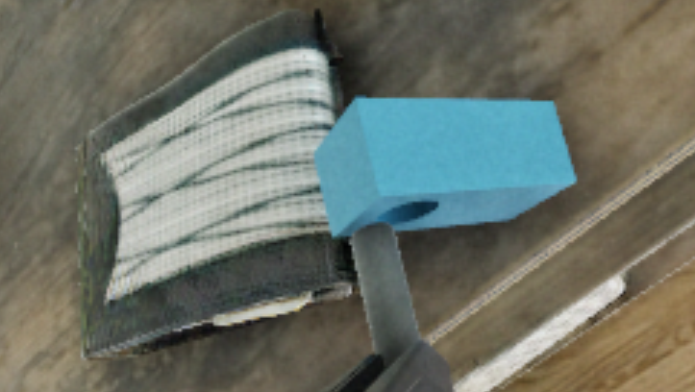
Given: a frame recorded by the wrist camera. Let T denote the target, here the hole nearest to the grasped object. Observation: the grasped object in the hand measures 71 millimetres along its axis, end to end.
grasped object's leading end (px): x=370, y=227
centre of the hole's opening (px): x=406, y=213
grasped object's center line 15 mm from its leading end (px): x=384, y=288
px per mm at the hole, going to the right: 4.3
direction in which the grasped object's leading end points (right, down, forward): [-0.23, -0.96, 0.14]
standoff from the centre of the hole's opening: 0 mm
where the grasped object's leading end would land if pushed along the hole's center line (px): x=370, y=226

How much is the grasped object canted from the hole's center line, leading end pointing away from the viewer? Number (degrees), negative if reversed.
0

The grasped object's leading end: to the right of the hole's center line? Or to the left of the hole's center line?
left

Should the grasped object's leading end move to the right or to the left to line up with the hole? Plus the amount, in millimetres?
right, 9 mm

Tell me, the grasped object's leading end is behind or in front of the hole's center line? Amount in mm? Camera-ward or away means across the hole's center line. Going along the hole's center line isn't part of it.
Unclear from this view: somewhere between 6 mm in front and 5 mm behind. A closer look or another angle would help.
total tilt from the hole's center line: 0°
